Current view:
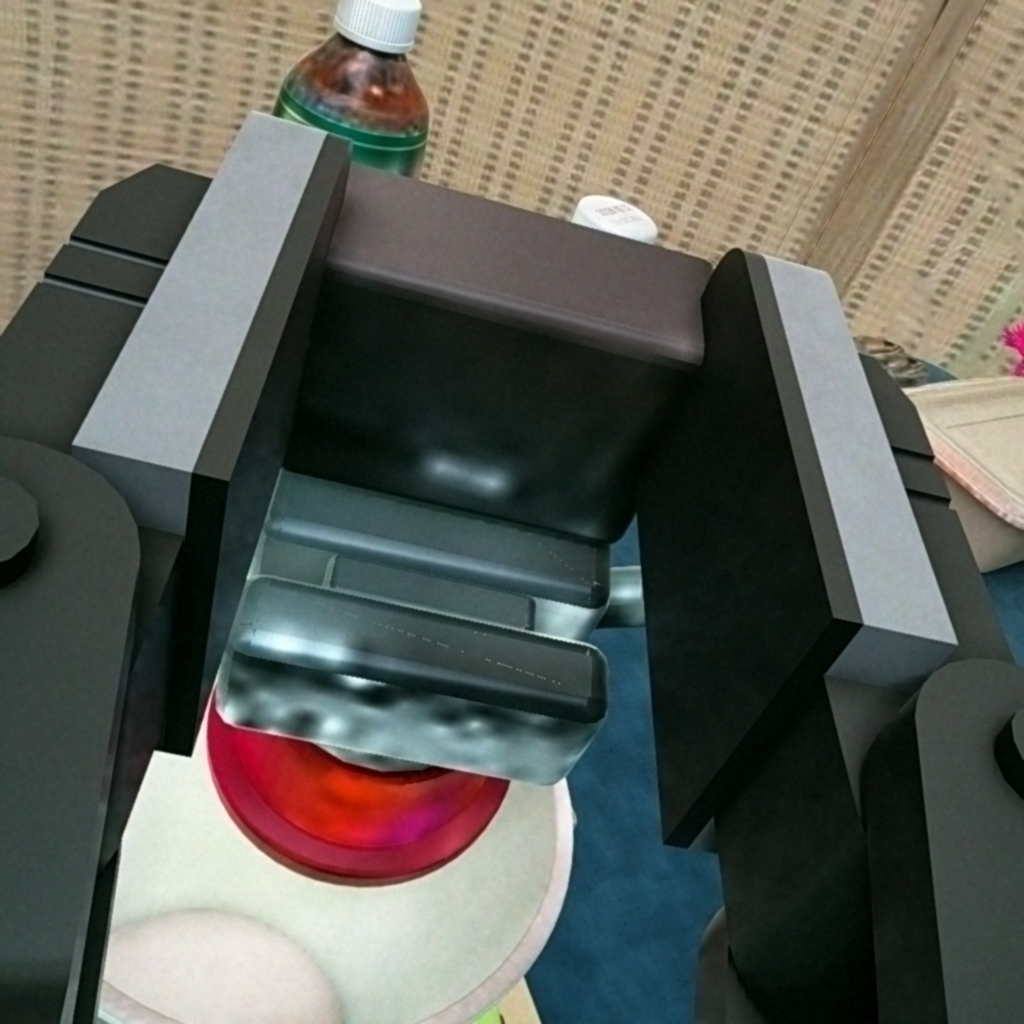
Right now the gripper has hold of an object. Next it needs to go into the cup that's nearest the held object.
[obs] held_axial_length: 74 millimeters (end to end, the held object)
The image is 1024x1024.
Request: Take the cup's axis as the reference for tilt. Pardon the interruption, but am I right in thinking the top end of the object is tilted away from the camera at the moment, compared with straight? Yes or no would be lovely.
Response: No
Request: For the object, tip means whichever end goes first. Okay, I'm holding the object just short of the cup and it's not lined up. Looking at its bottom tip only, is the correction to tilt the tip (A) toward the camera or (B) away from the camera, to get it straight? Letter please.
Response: A
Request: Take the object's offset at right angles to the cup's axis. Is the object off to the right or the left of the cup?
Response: It's off to the right.
